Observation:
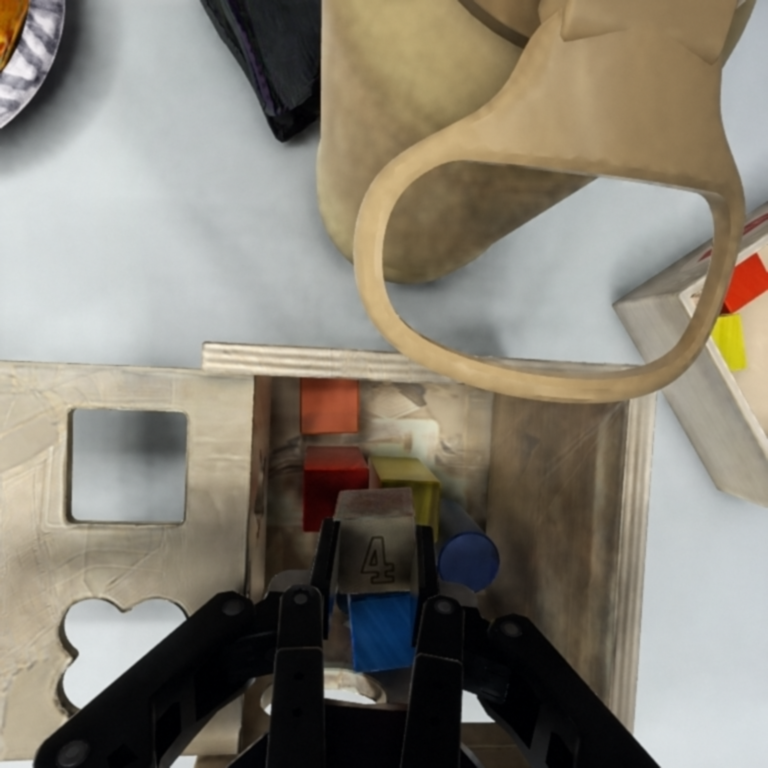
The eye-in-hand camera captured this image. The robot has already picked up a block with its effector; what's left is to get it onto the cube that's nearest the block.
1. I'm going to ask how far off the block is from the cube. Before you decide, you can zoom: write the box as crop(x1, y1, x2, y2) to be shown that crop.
crop(240, 400, 480, 640)
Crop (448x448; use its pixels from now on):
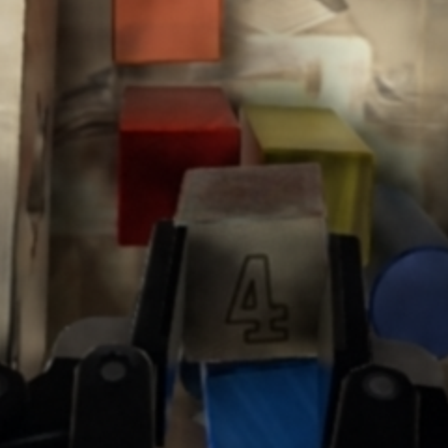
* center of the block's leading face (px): (256, 228)
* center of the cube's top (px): (179, 187)
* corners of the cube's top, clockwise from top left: (118, 126), (242, 127), (239, 247), (116, 248)
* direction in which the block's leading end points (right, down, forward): [0.00, -0.18, 0.98]
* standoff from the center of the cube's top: 19.9 mm
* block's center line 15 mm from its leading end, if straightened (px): (264, 251)
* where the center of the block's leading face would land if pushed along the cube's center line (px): (247, 202)
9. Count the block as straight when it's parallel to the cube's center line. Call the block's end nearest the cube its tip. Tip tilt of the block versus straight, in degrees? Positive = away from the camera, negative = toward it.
-5°
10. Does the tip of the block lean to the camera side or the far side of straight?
It leans to the camera side, by 5°.
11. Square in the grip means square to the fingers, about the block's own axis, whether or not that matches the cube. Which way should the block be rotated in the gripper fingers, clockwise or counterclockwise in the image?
Clockwise
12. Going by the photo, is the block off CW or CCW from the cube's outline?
It's off 5° CCW.
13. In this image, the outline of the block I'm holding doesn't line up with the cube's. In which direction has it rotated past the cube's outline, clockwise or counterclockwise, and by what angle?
Counterclockwise, 5°.
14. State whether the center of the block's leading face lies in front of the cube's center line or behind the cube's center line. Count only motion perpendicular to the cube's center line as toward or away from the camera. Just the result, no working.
behind
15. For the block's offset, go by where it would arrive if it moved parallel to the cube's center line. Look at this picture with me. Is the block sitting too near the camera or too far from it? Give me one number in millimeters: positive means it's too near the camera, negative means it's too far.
-7.5 mm
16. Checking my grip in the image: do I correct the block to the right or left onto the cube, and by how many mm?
Left, 14.8 mm
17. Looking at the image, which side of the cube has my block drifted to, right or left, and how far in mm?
Right, 14.8 mm
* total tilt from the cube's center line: 10°
